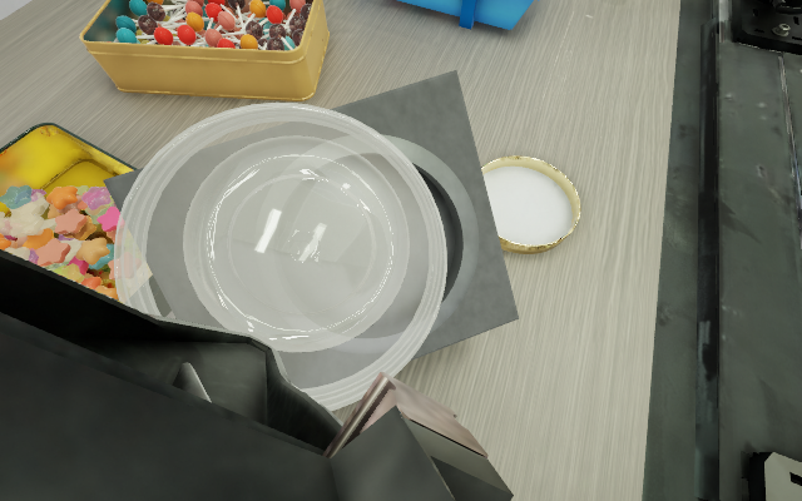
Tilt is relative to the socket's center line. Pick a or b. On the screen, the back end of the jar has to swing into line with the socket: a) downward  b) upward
a

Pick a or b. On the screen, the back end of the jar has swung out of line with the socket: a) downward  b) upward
b

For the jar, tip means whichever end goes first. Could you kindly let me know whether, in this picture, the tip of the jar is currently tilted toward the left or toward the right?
The tip is tilted toward the left.

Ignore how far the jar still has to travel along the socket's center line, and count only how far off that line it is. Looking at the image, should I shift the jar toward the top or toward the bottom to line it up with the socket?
Shift it toward the bottom of the image.

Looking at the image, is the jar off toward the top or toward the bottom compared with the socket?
It's off toward the top of the image.

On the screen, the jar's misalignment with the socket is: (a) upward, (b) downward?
(a) upward

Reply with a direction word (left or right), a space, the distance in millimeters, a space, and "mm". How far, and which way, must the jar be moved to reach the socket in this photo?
right 28 mm

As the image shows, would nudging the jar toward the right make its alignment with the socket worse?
No
